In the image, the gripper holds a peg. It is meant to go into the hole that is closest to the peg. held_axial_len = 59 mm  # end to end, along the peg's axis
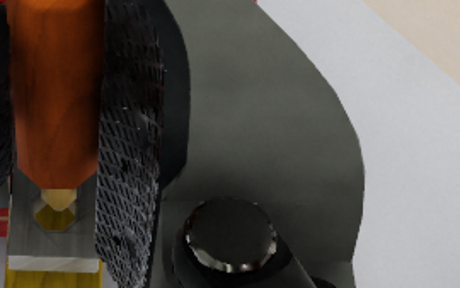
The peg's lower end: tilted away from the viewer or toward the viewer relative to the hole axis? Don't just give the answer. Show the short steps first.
Lower end at (59, 203)
50 mm back along its center line: (57, 17)
If it were straight, that would be at (60, 47)
The difference has a component of 30.9 px away from the viewer
At about 6.2 px/mm, that's 30.9 / 6.2 = 5.0 mm
Its tail end leans asin(5.0 / 50) = 6° that way, so its lower end points toward the viewer
Final answer: Toward
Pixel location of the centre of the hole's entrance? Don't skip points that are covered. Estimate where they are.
(54, 208)
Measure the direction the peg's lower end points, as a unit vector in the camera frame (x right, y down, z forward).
[0.02, 0.66, 0.75]
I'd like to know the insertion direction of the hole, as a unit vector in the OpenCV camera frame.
[0.01, 0.59, 0.81]
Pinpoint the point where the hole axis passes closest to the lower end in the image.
(54, 203)
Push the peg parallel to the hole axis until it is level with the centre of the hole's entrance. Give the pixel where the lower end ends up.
(59, 208)
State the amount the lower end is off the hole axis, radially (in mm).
0.8
